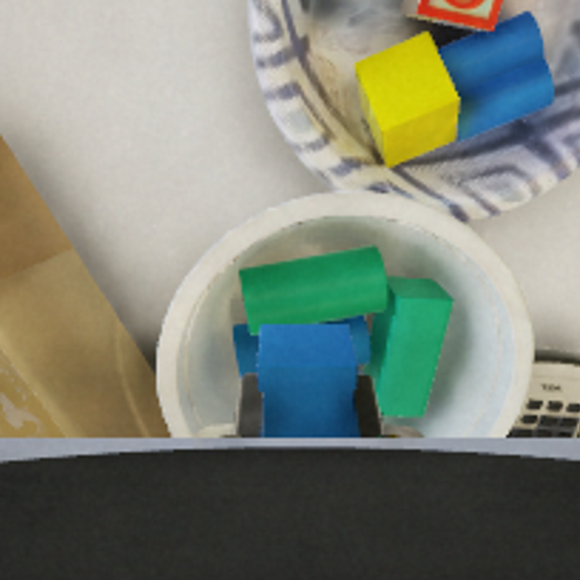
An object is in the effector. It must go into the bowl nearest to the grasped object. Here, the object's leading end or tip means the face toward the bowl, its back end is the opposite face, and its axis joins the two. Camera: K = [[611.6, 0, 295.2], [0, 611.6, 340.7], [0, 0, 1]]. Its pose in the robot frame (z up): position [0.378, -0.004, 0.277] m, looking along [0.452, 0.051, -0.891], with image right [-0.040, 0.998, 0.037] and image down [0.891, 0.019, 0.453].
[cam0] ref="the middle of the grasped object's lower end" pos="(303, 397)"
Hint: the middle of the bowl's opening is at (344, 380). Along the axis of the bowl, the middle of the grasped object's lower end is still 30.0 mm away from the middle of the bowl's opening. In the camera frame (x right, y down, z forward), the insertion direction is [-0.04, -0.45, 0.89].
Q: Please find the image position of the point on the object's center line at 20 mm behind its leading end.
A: (305, 430)
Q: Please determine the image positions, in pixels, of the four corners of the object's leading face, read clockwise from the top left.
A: (260, 322), (349, 322), (341, 464), (263, 464)
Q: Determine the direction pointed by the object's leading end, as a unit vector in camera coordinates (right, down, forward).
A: [-0.02, -0.46, 0.89]
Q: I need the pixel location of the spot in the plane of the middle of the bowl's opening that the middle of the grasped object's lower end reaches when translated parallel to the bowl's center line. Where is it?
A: (300, 358)
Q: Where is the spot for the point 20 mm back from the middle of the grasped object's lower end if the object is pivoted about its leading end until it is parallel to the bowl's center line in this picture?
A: (306, 430)
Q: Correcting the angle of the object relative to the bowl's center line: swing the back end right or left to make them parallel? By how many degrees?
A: right, 1 degree
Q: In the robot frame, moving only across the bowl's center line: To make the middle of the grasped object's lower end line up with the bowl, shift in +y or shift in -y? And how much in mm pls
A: +y, 18.9 mm
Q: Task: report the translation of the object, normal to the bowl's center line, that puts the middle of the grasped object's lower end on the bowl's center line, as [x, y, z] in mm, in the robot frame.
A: [10.2, 18.9, 0.0]
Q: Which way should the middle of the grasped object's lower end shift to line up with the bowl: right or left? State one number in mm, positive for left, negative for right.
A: -16.6
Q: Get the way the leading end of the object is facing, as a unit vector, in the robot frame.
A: [-0.01, 0.02, -1.00]
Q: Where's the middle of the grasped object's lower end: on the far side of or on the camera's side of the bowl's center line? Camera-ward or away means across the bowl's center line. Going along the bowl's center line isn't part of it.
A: camera's side
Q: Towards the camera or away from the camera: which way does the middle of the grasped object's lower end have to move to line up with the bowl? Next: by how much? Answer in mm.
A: away, 13.6 mm
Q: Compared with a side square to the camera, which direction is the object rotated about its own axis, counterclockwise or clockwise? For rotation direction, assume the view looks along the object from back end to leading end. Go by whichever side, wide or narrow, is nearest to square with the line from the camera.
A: clockwise
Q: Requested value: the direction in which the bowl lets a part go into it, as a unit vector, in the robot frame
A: [0.00, 0.00, -1.00]
